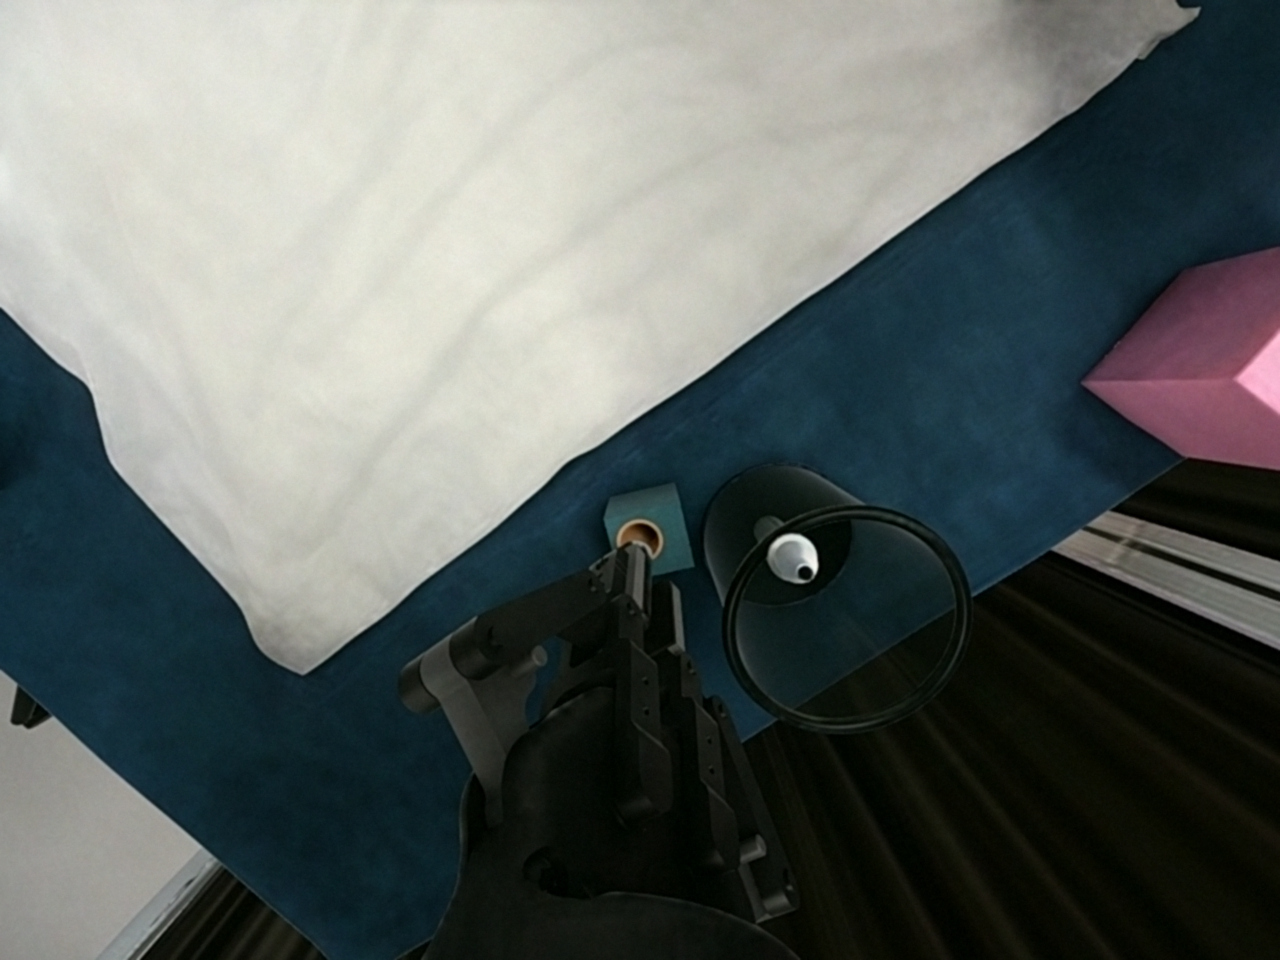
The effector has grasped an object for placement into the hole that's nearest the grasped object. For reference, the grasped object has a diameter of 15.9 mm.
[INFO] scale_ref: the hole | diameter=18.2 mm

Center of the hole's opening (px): [639, 541]
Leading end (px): [635, 554]
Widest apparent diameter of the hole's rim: 39 px
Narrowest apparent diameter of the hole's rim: 37 px
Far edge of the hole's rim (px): [638, 559]
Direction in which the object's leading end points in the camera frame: [0.03, -0.44, 0.90]
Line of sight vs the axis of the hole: 19°
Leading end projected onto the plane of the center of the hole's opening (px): [635, 551]
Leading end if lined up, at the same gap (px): [639, 545]

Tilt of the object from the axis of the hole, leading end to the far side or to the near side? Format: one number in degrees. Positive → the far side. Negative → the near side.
-14

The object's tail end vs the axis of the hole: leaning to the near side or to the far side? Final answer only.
Far side

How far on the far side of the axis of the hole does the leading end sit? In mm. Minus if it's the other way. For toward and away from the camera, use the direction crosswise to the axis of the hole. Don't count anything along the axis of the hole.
4.9

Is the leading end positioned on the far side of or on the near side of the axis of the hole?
Far side

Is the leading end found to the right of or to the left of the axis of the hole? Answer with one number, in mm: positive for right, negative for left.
-1.9
